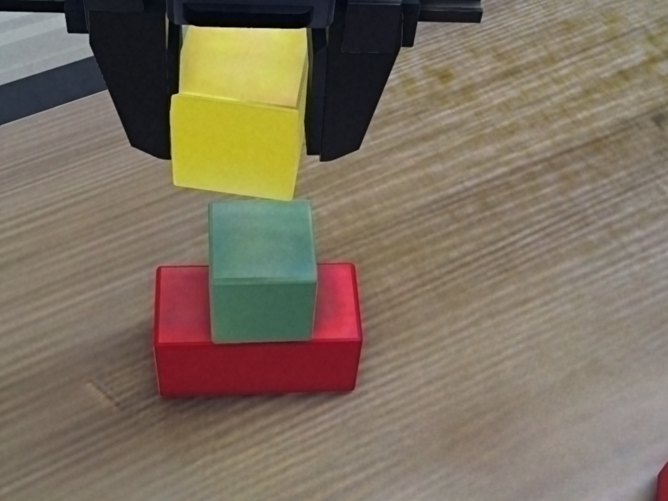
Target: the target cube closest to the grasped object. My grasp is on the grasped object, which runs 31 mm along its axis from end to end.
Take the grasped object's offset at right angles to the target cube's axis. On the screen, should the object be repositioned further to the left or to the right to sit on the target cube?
It should be repositioned further to the right.
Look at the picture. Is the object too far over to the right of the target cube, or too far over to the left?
left
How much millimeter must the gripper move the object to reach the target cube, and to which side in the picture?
5.3 mm to the right
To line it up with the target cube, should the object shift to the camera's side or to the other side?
the camera's side
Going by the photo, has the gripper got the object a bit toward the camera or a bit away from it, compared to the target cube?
A bit away from the camera, 0.9 mm.
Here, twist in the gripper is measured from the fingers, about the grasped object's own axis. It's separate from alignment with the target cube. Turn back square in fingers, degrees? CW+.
-10°
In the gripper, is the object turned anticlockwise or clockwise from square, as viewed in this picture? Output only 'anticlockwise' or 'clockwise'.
clockwise
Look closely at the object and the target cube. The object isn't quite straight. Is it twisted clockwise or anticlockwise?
clockwise
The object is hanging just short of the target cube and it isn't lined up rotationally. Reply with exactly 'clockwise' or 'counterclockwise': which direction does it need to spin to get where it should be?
counterclockwise
